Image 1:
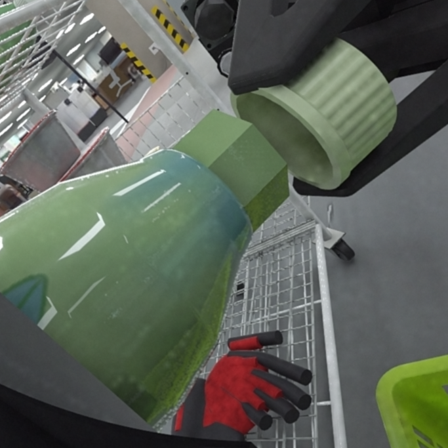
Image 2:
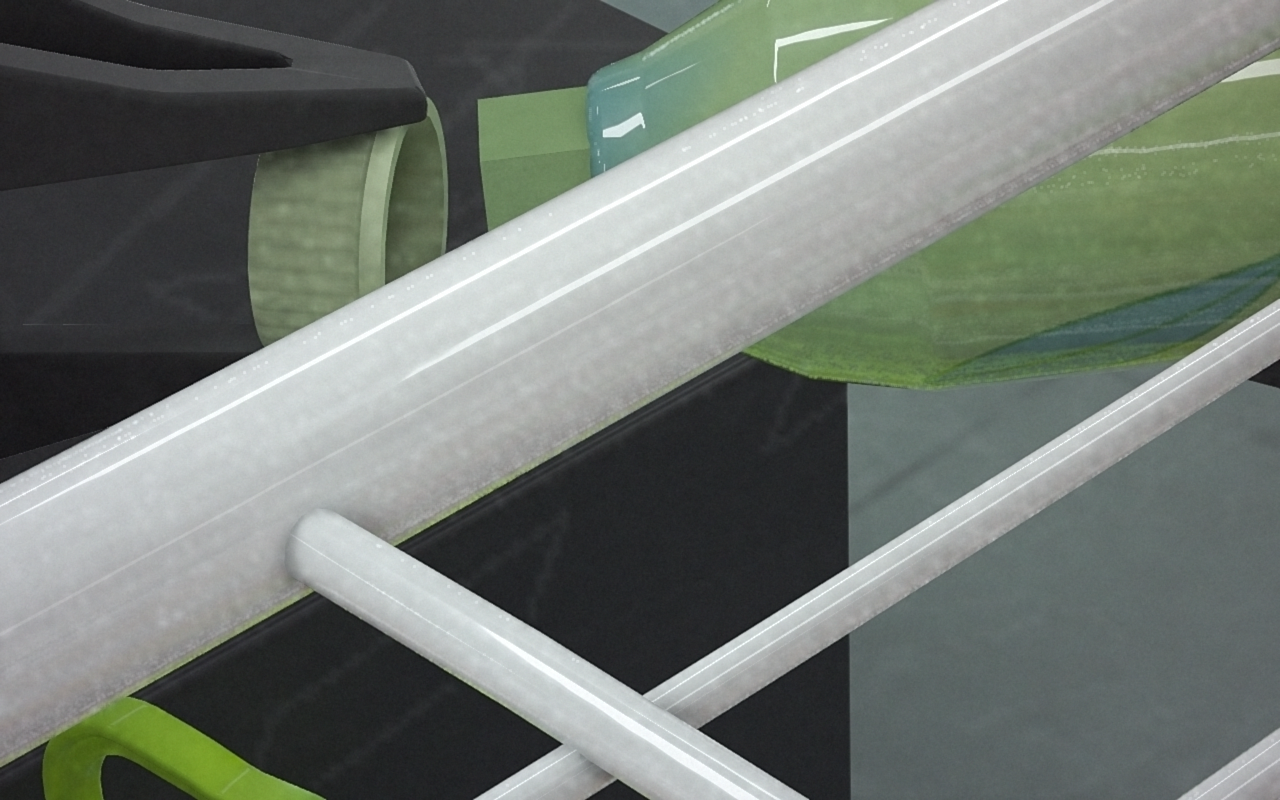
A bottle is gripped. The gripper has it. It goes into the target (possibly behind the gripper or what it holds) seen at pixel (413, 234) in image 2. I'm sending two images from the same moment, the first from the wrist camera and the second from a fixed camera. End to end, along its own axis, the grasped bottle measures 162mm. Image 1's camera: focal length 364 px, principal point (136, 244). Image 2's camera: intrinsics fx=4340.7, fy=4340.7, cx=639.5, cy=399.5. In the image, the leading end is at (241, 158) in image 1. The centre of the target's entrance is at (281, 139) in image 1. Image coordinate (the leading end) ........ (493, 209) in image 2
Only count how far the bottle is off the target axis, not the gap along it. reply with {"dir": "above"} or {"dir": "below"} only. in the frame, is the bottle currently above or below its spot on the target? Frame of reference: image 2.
{"dir": "above"}

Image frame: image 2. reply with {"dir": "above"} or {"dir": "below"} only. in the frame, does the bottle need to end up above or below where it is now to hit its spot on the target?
{"dir": "below"}

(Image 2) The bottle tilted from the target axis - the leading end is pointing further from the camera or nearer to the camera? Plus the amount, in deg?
7 degrees nearer

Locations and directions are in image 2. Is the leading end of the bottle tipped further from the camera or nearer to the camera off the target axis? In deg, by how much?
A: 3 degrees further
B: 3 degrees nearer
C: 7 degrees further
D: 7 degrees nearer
D

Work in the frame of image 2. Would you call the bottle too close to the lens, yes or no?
Yes

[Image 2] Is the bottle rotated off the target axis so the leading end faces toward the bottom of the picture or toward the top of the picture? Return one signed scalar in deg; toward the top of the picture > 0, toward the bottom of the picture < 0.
-11
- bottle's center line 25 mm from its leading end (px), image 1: (165, 234)
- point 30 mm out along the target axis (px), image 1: (189, 233)
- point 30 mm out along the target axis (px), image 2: (669, 255)
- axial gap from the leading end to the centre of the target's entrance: 10 mm
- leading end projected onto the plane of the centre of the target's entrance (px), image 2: (412, 203)
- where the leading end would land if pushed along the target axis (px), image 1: (272, 126)
